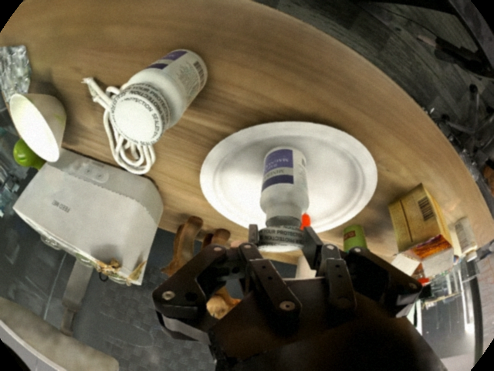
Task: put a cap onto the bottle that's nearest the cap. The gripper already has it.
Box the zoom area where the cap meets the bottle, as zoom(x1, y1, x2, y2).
zoom(250, 180, 350, 280)
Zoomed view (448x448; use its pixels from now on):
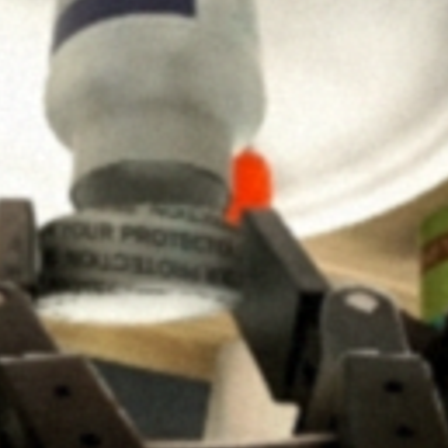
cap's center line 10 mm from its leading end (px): [136, 282]
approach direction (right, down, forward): [0.13, -0.77, 0.62]
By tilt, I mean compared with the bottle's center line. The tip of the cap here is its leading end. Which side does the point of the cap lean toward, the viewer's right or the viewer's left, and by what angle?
The viewer's left, 4°
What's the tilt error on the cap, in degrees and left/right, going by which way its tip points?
4° left
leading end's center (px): [135, 230]
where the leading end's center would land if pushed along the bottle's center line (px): [136, 200]
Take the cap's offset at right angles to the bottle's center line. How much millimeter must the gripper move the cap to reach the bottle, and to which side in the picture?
3 mm to the right
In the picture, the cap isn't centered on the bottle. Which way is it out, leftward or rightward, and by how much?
Leftward, 3 mm
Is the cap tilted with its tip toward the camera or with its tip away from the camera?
It's tilted 12° with its tip toward the camera.
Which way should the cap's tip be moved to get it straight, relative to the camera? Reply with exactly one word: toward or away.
away
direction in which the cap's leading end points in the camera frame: [0.03, -0.89, 0.46]
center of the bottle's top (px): [151, 201]
